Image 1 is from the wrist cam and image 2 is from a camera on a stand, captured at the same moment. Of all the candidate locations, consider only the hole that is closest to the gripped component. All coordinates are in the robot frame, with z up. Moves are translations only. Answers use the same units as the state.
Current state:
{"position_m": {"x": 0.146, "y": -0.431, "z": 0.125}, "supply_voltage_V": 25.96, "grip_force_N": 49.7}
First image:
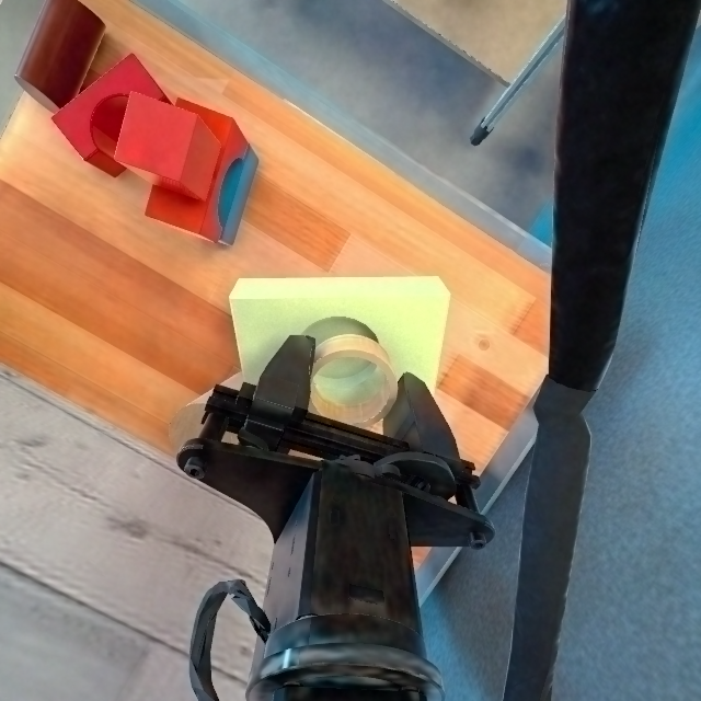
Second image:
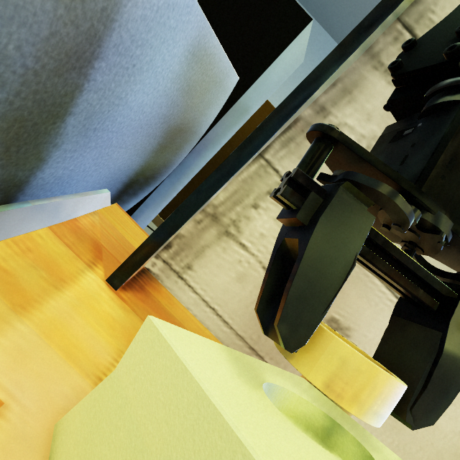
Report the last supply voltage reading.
25.96 V
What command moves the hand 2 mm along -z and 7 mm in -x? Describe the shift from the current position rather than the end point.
{"x": -0.007, "y": 0.000, "z": -0.002}
